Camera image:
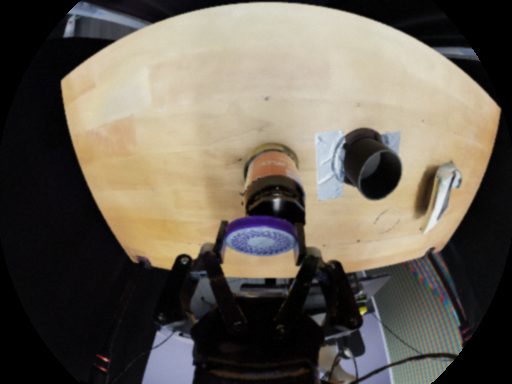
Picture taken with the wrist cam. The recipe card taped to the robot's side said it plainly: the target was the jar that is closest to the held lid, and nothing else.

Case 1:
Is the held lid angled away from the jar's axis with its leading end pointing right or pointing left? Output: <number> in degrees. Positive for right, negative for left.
1
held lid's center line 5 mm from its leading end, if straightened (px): (260, 239)

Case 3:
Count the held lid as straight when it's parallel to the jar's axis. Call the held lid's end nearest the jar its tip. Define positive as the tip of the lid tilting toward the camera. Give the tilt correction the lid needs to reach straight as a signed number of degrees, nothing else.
-16

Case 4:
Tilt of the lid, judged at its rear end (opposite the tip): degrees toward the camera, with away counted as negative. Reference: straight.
-16°
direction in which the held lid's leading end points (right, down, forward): [0.04, -0.76, 0.65]
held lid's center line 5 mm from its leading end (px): (260, 239)
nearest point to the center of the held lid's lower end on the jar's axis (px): (276, 234)
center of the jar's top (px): (276, 223)
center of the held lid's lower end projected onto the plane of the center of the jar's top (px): (261, 223)
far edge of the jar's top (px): (275, 243)
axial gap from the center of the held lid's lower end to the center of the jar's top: 15.6 mm
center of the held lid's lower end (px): (261, 234)
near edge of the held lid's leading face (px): (258, 215)

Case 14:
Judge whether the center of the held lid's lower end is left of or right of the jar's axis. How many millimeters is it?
left, 14.3 mm

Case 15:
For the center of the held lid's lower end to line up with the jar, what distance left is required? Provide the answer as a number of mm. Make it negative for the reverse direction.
-14.3
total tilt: 16°
